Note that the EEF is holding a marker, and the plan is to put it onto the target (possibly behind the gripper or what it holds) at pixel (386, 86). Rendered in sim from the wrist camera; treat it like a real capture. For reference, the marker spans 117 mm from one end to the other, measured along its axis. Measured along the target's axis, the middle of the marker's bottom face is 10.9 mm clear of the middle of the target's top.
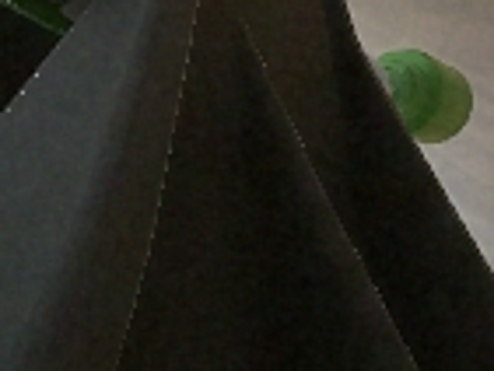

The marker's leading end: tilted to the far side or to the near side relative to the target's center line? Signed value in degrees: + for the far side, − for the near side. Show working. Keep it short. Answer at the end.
If it were straight, the marker would be seen about 26° from end-on
It's seen about 28° from end-on
Its back end leans 28 - 26 = 2° to the far side, so its leading end points to the near side
Final answer: -2
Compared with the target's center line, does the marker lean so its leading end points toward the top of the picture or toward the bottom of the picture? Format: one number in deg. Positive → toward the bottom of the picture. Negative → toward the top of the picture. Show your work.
Leading end at [342, 100]
10 mm back along its center line: [314, 86]
If it were straight, that would be at [314, 92]
The difference has a component of 5.8 px toward the top of the picture
At about 6.54 px/mm, that's 5.8 / 6.54 = 0.9 mm
Its back end leans asin(0.9 / 10) = 5° that way, so its leading end points toward the bottom of the picture
Final answer: 5
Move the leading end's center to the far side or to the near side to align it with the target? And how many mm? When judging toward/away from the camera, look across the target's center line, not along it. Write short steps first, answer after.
Leading end at [342, 100], target at [386, 86]
Gap along the axis ≈ 10.9 mm
Pushed straight on, it lands at [368, 108]
Its miss has a component of 9.3 px to the far side
Scale that way ≈ 5.21 px/mm
Offset = 9.3 / 5.21 = 1.8 mm
Final answer: near side, 1.8 mm
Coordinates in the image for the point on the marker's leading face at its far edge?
[300, 85]
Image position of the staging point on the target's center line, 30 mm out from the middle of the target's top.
[307, 55]
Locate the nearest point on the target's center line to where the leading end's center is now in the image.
[361, 77]
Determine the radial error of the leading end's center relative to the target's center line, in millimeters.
5.0 mm
